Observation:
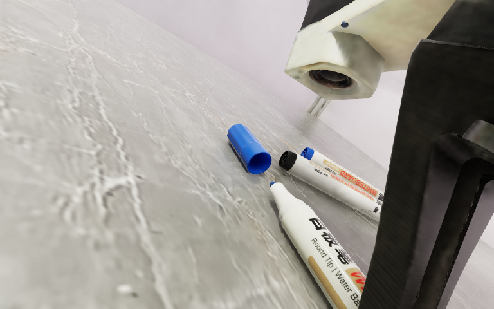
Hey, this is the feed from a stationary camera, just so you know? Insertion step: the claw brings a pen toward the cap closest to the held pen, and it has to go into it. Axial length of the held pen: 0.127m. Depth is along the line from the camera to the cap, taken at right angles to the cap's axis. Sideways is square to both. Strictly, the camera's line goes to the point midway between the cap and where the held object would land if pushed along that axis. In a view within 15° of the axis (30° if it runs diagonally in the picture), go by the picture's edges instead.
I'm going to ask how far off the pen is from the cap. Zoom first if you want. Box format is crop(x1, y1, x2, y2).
crop(190, 130, 300, 240)
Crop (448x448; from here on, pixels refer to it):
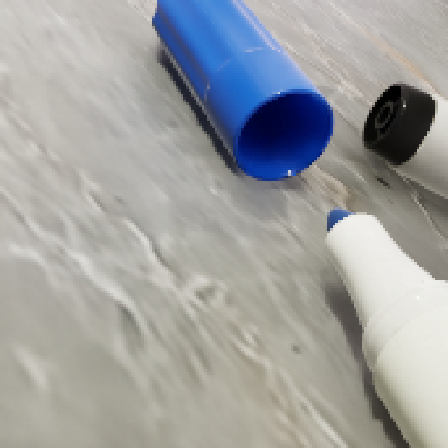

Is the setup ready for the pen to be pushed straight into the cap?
Yes. It's lined up and straight, so slide it straight in.

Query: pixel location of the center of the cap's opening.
(284, 136)

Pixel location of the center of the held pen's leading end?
(333, 211)

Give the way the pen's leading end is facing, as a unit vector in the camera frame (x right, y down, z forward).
[-0.35, -0.52, 0.78]

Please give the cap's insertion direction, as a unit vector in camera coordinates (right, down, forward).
[-0.37, -0.52, 0.77]

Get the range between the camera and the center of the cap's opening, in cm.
14.5 cm

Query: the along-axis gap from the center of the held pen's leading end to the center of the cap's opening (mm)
17 mm

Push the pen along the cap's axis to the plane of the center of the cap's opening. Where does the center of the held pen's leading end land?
(275, 131)

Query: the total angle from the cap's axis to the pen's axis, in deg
0.9 degrees
